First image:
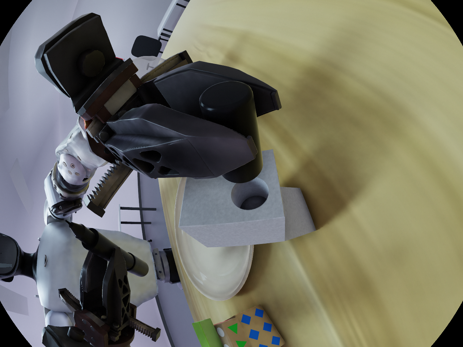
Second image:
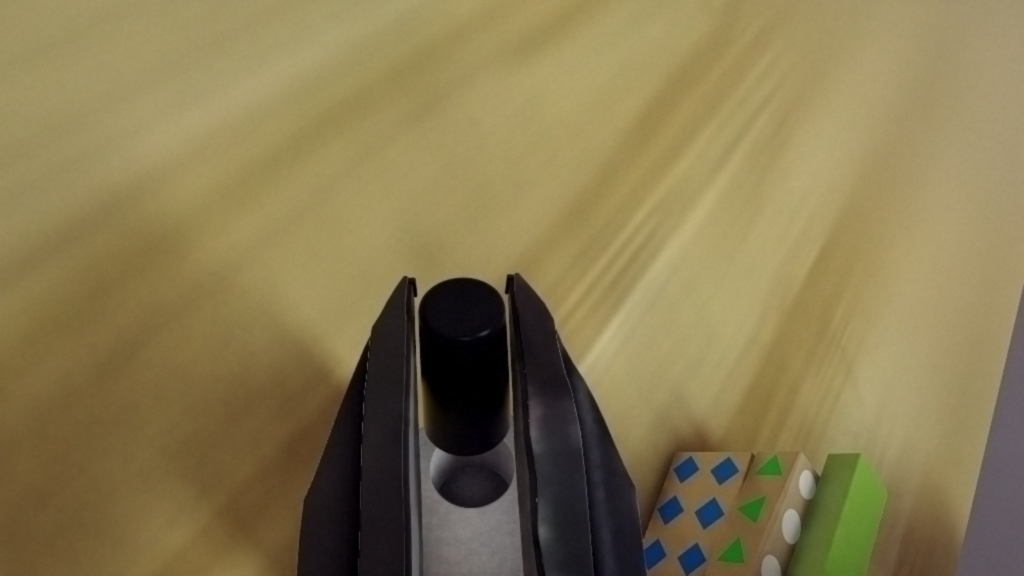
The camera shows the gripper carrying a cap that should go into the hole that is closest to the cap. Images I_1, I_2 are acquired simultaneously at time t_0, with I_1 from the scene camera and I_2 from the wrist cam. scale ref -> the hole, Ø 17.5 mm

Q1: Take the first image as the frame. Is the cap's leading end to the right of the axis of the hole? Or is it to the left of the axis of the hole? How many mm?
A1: right, 0.4 mm

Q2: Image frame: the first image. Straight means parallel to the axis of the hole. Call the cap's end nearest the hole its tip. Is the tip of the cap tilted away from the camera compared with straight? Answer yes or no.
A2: yes

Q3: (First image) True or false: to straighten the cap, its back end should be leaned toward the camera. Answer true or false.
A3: false

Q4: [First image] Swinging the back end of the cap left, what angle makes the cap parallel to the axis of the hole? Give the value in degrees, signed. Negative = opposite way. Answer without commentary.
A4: 4.1

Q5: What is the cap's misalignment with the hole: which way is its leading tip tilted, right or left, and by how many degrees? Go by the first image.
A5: Left, 4.1 degrees
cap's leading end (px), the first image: (240, 164)
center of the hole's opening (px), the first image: (249, 192)
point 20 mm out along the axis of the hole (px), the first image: (239, 164)
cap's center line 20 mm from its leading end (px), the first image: (231, 123)
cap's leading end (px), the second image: (467, 419)
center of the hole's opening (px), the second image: (472, 467)
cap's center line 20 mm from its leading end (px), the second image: (463, 348)
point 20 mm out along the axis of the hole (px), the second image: (469, 419)
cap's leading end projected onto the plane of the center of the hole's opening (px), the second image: (470, 466)
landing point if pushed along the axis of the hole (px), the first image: (250, 192)

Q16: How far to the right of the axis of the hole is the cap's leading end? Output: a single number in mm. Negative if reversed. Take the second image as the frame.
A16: -0.3
